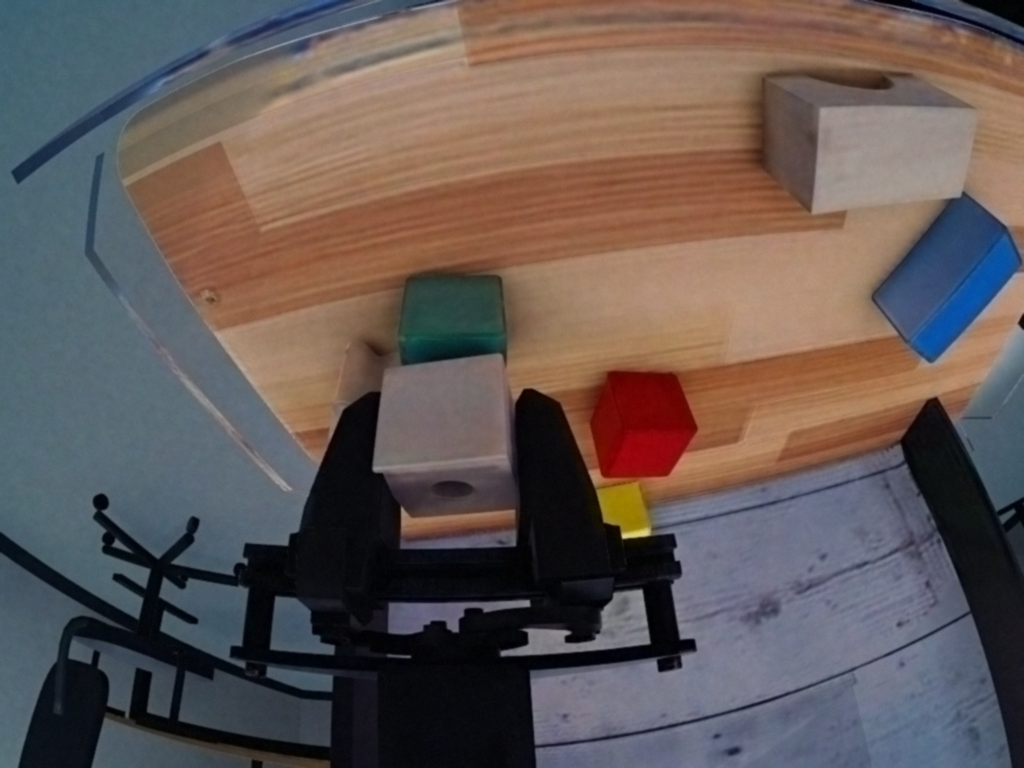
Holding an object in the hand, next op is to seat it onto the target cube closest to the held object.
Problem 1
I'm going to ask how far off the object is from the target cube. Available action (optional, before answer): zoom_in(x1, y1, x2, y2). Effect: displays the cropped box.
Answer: zoom_in(370, 300, 600, 530)
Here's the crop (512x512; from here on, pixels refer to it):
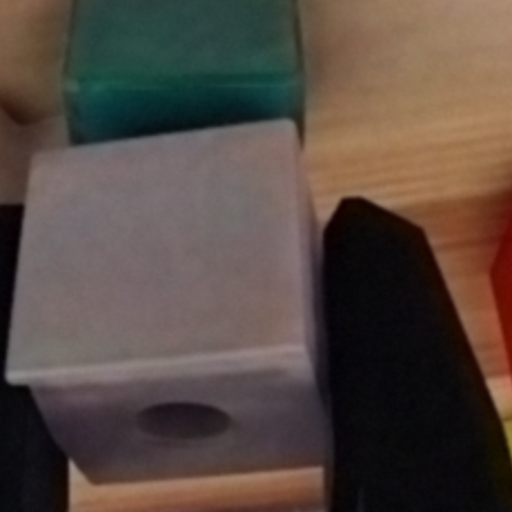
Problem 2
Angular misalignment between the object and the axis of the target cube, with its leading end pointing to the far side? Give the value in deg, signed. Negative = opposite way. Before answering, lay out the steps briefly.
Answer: Leading end at x=187, y=207
20 mm back along its center line: x=185, y=354
If it were straight, that would be at x=186, y=344
The difference has a component of 11.4 px to the far side
At about 5.23 px/mm, that's 11.4 / 5.23 = 2.2 mm
Its tail end leans asin(2.2 / 20) = 6° that way, so its leading end points to the near side
Answer: -6
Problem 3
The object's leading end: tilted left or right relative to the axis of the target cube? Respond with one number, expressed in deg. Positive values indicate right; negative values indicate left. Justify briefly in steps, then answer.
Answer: Leading end at x=187, y=207
20 mm back along its center line: x=185, y=354
If it were straight, that would be at x=186, y=344
The difference has a component of 1.4 px left
At about 9.17 px/mm, that's 1.4 / 9.17 = 0.2 mm
Its tail end leans asin(0.2 / 20) = 1° that way, so its leading end points right
Answer: 1
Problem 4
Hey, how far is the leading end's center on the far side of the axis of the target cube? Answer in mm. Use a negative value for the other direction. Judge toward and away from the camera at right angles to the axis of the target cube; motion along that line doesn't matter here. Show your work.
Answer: Leading end at x=187, y=207, target cube at x=186, y=169
Gap along the axis ≈ 7.1 mm
Pushed straight on, it lands at x=187, y=165
Its miss has a component of 4.8 px to the near side
Scale that way ≈ 5.62 px/mm
Offset = 4.8 / 5.62 = 0.9 mm
Answer: -0.9
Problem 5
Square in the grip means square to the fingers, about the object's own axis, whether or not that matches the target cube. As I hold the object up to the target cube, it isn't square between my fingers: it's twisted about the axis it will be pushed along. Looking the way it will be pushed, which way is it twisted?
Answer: Counterclockwise
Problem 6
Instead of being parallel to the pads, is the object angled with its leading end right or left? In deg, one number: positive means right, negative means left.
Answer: 0
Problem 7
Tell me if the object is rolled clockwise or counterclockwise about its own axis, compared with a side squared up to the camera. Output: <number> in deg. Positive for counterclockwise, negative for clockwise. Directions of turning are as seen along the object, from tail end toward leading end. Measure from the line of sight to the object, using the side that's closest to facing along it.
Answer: 13
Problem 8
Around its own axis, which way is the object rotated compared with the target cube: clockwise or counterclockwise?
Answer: counterclockwise
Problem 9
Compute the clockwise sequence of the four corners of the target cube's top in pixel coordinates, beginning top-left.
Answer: x=58, y=84, x=306, y=78, x=298, y=243, x=85, y=248
